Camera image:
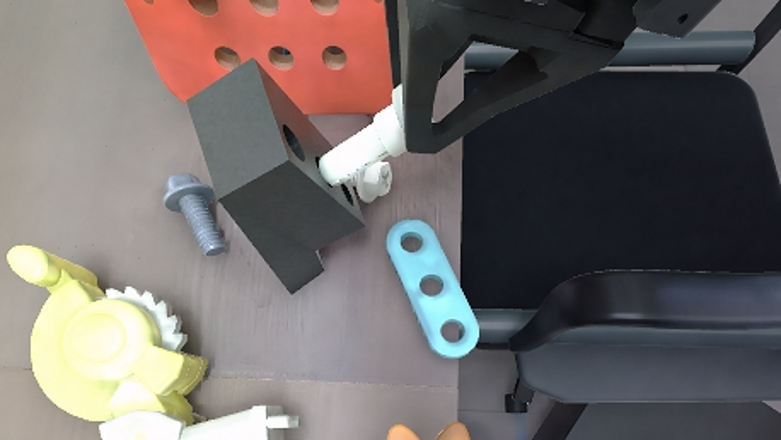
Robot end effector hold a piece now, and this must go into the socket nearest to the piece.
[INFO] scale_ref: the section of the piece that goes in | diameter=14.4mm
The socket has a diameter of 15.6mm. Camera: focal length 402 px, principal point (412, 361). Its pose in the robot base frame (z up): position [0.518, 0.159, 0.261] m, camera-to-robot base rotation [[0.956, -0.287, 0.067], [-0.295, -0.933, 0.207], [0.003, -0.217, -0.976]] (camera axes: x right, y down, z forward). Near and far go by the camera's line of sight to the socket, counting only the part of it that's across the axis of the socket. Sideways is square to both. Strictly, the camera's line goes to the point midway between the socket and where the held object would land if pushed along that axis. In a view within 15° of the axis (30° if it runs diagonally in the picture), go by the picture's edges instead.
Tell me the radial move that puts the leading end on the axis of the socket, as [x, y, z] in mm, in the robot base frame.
[0.8, 3.4, -2.3]
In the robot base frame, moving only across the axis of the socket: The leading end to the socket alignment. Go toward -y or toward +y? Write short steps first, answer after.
Move toward the bottom of the picture ≈ -1.0 mm, along [0.21, -0.76, -0.62]
Move away from the viewer ≈ 4.0 mm, along [0.24, 0.65, -0.72]
y: -1.0 × -0.76 + 4.0 × 0.65 = 3.4 mm
So: +y
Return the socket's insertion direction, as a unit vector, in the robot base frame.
[-0.95, 0.00, -0.32]
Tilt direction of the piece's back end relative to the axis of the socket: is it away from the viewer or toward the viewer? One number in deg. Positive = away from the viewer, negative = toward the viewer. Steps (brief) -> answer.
If it were straight, the piece would be seen about 75° from end-on
It's seen about 62° from end-on
Its back end leans 75 - 62 = 13° toward the viewer, so its leading end points away from the viewer
So: -13
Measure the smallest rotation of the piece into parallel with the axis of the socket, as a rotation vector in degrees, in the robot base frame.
[-2, 12, 6]
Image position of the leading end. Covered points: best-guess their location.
(326, 173)
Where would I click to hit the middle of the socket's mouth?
(324, 172)
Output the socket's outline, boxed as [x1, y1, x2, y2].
[315, 156, 332, 187]
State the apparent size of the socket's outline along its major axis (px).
35
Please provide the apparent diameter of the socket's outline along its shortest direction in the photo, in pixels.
8
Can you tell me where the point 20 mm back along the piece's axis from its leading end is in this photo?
(358, 153)
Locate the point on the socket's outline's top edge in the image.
(315, 156)
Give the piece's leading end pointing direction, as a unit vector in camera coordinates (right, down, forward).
[-0.85, 0.25, 0.46]
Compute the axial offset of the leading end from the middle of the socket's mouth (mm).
1.8
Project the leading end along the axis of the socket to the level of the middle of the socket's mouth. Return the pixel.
(323, 175)
